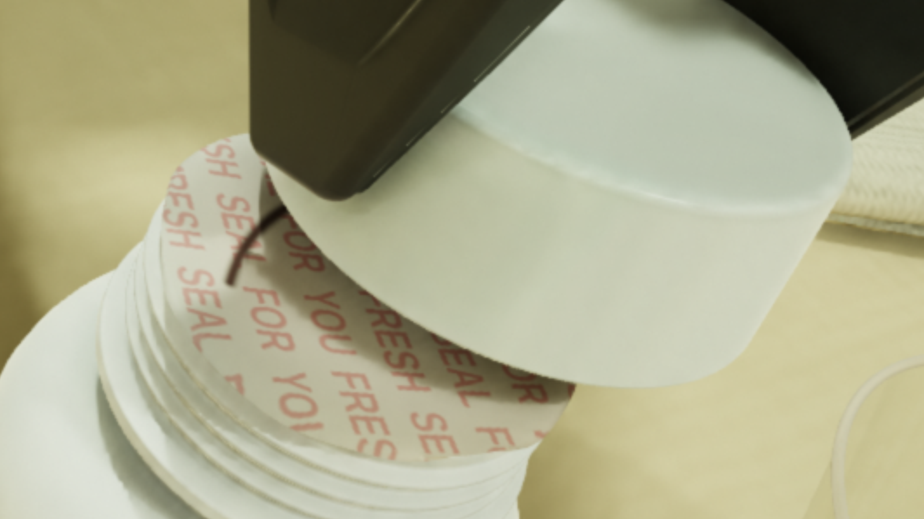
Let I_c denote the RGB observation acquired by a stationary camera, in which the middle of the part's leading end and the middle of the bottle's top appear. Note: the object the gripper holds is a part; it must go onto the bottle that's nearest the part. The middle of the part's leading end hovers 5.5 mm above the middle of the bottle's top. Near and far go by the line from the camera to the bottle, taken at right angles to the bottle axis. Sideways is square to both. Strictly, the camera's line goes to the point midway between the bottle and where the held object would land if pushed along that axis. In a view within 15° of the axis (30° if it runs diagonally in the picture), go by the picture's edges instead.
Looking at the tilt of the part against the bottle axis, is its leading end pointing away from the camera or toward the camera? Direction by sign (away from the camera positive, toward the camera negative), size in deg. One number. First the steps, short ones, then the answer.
Leading end at (512, 202)
10 mm back along its center line: (559, 106)
If it were straight, that would be at (567, 113)
The difference has a component of 2.3 px away from the camera
At about 5.84 px/mm, that's 2.3 / 5.84 = 0.4 mm
Its top leans asin(0.4 / 10) = 2° that way, so its leading end points toward the camera
Final answer: -2
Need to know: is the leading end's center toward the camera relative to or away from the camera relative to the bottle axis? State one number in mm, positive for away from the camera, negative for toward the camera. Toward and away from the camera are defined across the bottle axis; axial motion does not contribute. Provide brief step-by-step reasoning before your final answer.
Leading end at (512, 202), bottle at (379, 281)
Gap along the axis ≈ 5.5 mm
Pushed straight on, it lands at (483, 249)
Its miss has a component of 81.3 px away from the camera
Scale that way ≈ 7.01 px/mm
Offset = 81.3 / 7.01 = 11.6 mm
Final answer: 11.6
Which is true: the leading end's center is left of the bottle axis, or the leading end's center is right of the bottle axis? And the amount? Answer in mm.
right, 6.1 mm
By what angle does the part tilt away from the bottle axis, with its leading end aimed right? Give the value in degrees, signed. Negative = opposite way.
5
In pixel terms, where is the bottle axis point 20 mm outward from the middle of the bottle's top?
(487, 90)
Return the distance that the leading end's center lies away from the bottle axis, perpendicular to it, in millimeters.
13.1 mm
